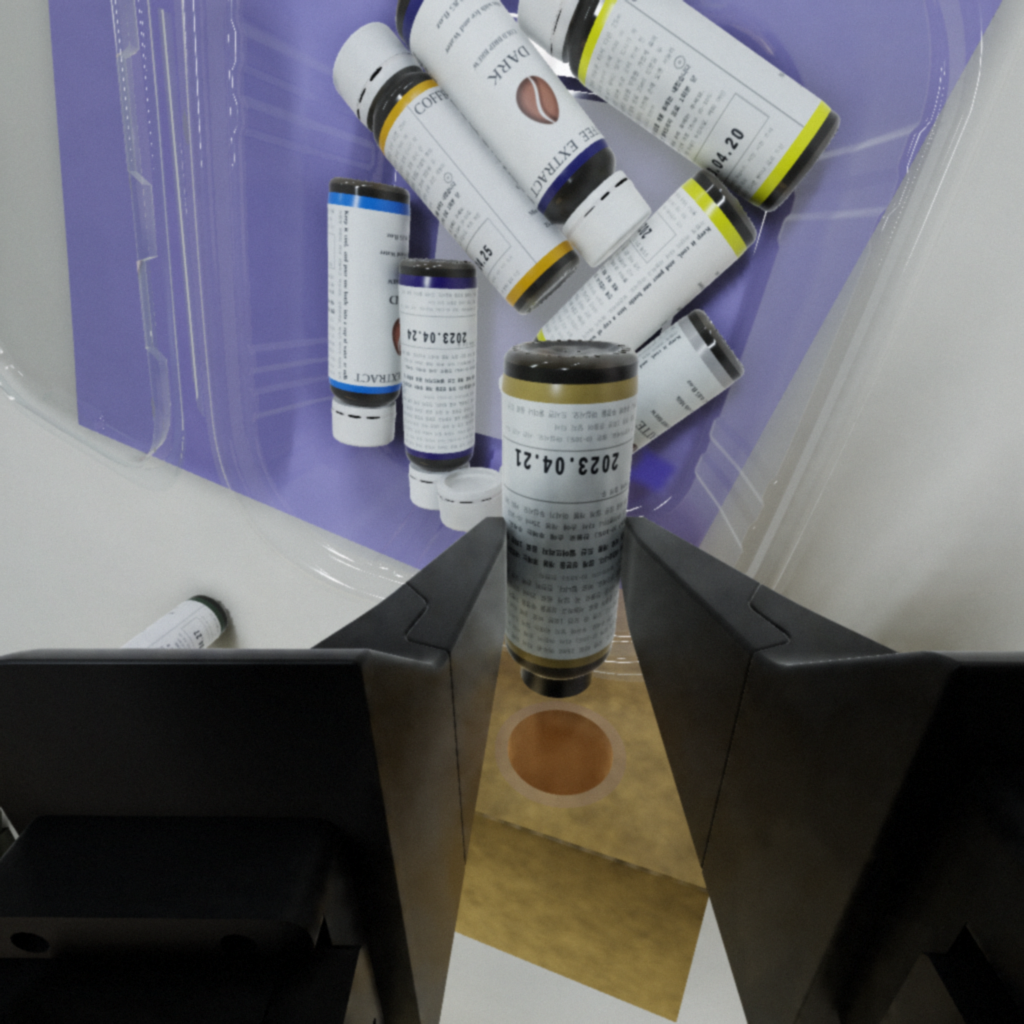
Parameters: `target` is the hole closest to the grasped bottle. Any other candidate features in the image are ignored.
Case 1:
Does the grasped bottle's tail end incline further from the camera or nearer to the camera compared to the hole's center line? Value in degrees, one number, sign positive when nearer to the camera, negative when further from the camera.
0

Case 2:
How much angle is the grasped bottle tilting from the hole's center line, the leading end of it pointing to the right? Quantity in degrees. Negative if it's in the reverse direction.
1

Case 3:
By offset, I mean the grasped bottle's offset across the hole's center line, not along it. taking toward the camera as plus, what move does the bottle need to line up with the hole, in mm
-6.3 mm

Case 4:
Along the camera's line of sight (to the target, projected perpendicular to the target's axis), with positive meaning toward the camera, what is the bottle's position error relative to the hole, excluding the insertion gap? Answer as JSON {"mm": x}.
{"mm": 6.3}
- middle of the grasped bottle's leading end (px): (556, 672)
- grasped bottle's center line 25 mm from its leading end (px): (560, 575)
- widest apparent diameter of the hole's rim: 106 px
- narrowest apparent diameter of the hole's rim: 84 px
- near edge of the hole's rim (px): (557, 794)
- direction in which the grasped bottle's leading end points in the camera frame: [0.00, 0.91, 0.42]
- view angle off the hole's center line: 42 deg
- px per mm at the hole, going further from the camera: 3.1
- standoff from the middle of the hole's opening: 29.8 mm
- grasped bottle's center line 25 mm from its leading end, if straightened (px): (562, 575)
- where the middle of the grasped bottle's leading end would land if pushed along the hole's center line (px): (551, 768)
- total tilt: 1 deg
